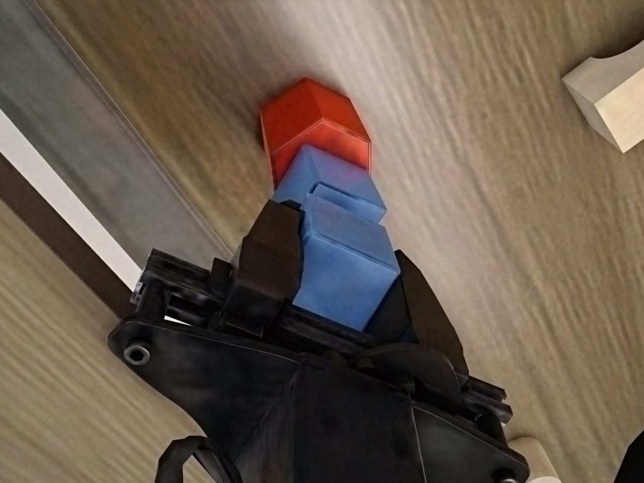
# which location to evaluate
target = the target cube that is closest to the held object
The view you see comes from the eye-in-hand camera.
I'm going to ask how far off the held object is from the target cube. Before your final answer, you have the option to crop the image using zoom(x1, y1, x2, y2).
zoom(200, 140, 430, 370)
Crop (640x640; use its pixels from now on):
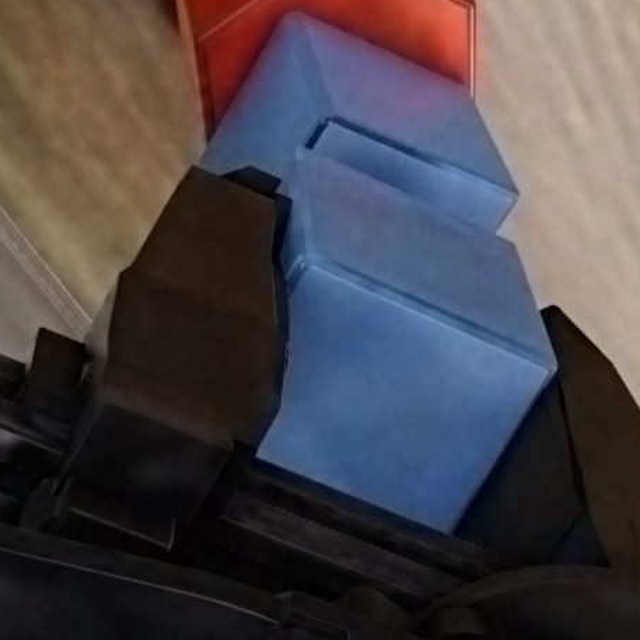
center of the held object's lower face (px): [346, 299]
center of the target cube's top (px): [364, 252]
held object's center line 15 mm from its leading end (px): [355, 360]
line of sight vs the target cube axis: 34 degrees
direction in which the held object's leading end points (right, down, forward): [-0.06, -0.43, 0.90]
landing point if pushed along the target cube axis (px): [328, 241]
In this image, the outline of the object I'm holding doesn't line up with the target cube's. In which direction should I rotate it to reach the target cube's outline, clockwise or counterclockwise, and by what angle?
Clockwise, 2°.
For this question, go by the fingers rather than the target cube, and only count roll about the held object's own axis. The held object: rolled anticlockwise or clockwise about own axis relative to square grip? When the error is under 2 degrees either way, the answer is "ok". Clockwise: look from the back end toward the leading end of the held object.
ok
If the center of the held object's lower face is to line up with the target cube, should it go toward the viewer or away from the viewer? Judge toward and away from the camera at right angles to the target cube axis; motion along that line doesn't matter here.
away
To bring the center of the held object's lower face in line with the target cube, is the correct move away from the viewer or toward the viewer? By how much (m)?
0.003 m away
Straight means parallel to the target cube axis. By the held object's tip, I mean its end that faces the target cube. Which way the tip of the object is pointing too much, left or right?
It points too much to the right.
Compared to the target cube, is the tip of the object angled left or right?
Right.
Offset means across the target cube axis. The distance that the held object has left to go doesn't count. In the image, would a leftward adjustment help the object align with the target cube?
No
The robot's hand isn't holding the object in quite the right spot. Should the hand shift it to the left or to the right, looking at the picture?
It should shift it to the right.
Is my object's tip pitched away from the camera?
Yes.
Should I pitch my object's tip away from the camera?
No.
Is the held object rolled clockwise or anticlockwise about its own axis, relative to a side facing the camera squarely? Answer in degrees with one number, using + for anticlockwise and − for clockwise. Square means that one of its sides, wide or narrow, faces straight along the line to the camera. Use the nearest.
-35
